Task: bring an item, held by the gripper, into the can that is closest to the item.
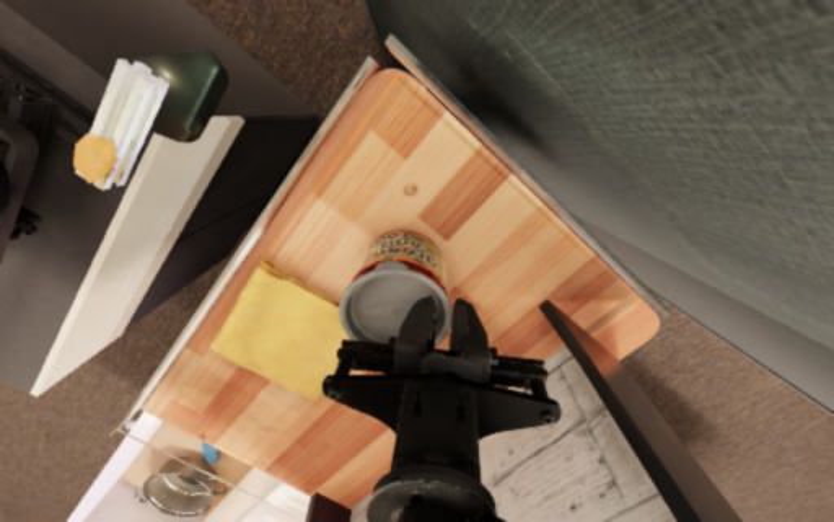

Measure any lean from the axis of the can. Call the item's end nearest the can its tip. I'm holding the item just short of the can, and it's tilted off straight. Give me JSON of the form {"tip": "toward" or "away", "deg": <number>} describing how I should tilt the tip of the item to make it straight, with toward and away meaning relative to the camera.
{"tip": "away", "deg": 5}
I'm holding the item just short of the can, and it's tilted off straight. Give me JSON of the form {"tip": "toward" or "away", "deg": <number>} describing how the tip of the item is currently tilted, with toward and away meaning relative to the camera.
{"tip": "toward", "deg": 5}
